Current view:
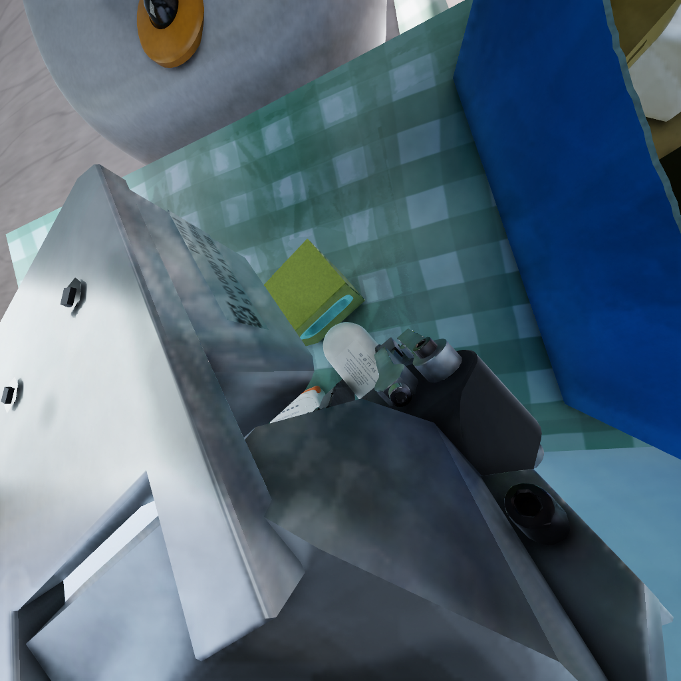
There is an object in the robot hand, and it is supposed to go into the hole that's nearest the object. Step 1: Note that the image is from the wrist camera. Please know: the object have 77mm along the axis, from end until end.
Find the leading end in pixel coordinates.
(333, 328)
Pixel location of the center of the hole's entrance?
(327, 318)
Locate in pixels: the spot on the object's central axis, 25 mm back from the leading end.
(353, 352)
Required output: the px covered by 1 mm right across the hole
1.3
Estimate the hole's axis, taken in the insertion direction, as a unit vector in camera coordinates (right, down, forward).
[-0.64, -0.76, 0.09]
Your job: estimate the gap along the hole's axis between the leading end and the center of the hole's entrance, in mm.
9.3
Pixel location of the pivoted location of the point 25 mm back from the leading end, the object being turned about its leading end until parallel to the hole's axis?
(353, 352)
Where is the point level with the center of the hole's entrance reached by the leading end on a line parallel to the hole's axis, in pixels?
(326, 319)
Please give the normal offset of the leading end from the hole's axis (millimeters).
2.4
